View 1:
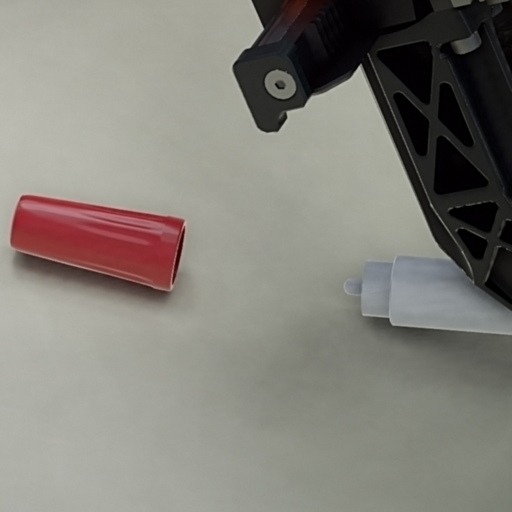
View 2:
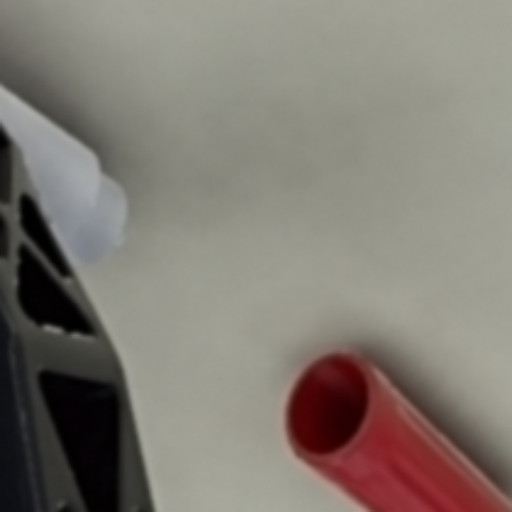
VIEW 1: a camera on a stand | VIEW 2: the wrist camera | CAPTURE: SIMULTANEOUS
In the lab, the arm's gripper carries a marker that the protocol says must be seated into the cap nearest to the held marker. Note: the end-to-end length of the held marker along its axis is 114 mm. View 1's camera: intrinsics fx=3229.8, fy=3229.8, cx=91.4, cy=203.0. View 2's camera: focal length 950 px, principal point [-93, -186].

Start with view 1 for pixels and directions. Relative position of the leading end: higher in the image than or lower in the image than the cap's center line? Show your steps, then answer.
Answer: Leading end at [343, 286], cap at [178, 255]
Gap along the axis ≈ 34.8 mm
Pushed straight in, it lands at [180, 251]
Its miss has a component of 4.2 px up in the image
Scale that way ≈ 4.8 px/mm
Offset = 4.2 / 4.8 = 0.9 mm
So: Higher
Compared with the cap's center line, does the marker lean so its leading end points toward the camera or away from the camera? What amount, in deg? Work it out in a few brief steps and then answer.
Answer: If it were straight, the marker would be seen about 88° from end-on
It's seen about 82° from end-on
Its tail end leans 88 - 82 = 6° toward the camera, so its leading end points away from the camera
So: Away, 6°
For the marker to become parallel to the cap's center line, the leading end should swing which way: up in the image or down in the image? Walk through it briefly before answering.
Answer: Leading end at [343, 286]
20 mm back along its center line: [440, 293]
If it were straight, that would be at [438, 306]
The difference has a component of 12.6 px up in the image
At about 4.84 px/mm, that's 12.6 / 4.84 = 2.6 mm
Its tail end leans asin(2.6 / 20) = 7° that way, so its leading end points down in the image
So: Up
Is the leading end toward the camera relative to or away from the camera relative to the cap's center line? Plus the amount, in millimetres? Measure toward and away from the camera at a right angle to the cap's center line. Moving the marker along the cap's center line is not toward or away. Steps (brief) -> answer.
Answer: View 1: leading end at [343, 286], cap at [178, 255]
View 2: leading end at [120, 240], cap at [328, 405]
Let g be the gap along the axis, d the offset away from view 1's camera, and s the offset downward in view 1
s ≈ -0.9 mm
In view 1 it looks 34.9 mm out along the axis: 1.0 g + 0.08 d = 34.9
In view 2 it looks 28.9 mm out along the axis: 0.78 g + 0.6 d + 0.18 s = 28.9
Solving: g = 34.6 mm, d = 3.4 mm
So: Away, 3.4 mm
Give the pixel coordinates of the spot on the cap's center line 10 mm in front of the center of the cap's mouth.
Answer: [225, 265]
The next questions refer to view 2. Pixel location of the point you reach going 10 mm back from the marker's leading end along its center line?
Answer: [64, 201]
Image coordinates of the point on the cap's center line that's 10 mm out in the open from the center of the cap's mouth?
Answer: [273, 357]
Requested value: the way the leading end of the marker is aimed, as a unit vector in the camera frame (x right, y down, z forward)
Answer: [0.77, 0.60, 0.20]
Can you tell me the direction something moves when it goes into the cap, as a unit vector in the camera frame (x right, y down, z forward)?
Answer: [0.75, 0.66, 0.05]
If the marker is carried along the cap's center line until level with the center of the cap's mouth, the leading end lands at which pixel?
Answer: [309, 405]
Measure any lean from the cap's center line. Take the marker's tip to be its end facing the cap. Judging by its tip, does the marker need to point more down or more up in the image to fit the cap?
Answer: down
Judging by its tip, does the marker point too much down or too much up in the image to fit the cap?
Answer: up
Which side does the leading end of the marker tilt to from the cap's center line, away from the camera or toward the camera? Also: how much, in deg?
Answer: Away, 8°
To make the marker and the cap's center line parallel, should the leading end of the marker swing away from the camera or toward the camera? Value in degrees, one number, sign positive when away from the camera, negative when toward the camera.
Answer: -8
